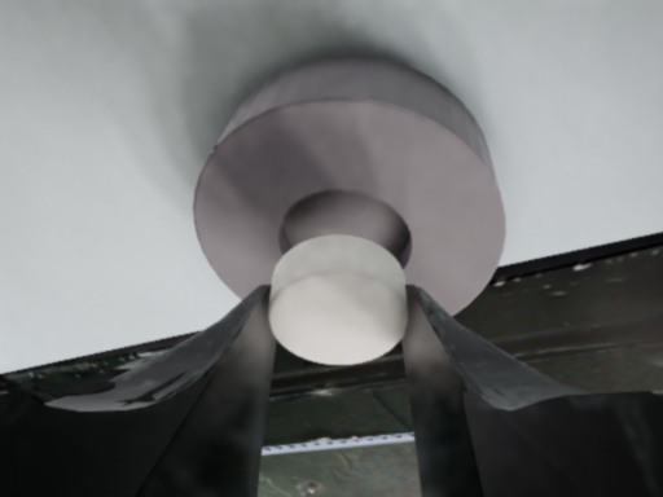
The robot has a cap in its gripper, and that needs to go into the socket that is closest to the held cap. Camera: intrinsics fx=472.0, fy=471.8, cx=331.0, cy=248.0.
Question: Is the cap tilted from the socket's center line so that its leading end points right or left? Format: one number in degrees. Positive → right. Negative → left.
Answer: -5
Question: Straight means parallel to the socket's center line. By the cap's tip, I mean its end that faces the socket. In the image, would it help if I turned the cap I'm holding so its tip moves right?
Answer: Yes
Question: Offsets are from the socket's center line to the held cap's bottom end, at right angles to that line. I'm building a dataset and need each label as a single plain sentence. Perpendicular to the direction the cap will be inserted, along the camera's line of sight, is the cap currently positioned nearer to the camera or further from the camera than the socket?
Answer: It is positioned further from the camera.
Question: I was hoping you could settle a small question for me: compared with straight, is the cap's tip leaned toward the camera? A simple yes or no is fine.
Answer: No
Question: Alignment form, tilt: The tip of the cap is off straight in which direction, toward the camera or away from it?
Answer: The tip is off straight by 2° away from the camera.
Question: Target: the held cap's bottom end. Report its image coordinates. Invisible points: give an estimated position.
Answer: [338, 286]
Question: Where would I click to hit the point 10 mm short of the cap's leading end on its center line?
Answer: [338, 309]
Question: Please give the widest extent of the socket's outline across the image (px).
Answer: 134
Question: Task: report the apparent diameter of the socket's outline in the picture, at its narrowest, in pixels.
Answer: 101
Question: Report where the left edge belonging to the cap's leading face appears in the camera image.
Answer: [272, 280]
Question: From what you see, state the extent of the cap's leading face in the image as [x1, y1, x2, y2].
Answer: [272, 234, 405, 330]
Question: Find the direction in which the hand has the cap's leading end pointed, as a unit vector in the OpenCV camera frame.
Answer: [0.03, -0.64, 0.77]
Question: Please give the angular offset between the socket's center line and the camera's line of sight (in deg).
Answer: 41
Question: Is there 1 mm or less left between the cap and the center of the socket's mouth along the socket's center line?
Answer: No
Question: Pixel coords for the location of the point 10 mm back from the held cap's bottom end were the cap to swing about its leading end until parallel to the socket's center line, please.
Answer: [335, 309]
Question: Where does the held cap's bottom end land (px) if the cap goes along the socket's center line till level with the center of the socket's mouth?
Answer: [344, 250]
